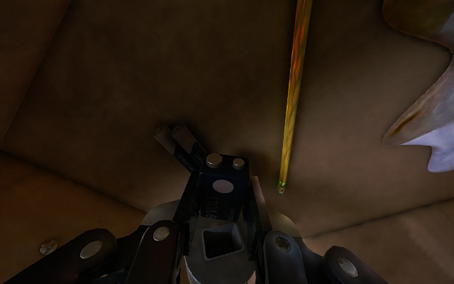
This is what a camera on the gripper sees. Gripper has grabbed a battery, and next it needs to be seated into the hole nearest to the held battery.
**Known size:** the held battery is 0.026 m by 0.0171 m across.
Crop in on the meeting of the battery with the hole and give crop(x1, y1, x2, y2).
crop(160, 114, 330, 284)
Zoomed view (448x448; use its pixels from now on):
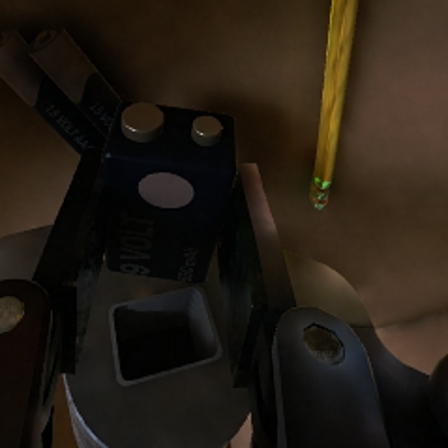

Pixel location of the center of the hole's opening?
[164, 331]

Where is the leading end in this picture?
[159, 249]

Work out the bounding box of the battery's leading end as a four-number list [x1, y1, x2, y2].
[104, 214, 207, 288]

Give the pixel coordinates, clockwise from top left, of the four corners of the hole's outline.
[112, 308], [199, 287], [219, 355], [122, 383]

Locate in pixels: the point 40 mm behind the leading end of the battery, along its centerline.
[171, 148]

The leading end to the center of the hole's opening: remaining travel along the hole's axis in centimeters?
2.96 cm

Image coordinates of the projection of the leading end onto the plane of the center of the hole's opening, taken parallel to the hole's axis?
[151, 298]

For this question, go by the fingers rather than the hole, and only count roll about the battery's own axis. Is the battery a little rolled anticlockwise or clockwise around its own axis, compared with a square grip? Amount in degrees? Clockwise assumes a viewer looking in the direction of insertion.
clockwise, 4°

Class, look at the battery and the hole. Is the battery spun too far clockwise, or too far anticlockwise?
clockwise

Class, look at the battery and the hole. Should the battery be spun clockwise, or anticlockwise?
anticlockwise

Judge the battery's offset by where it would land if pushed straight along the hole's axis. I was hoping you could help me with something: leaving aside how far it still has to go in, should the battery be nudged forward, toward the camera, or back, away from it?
forward

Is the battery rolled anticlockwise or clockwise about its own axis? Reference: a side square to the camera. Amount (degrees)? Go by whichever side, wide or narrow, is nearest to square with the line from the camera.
clockwise, 1°
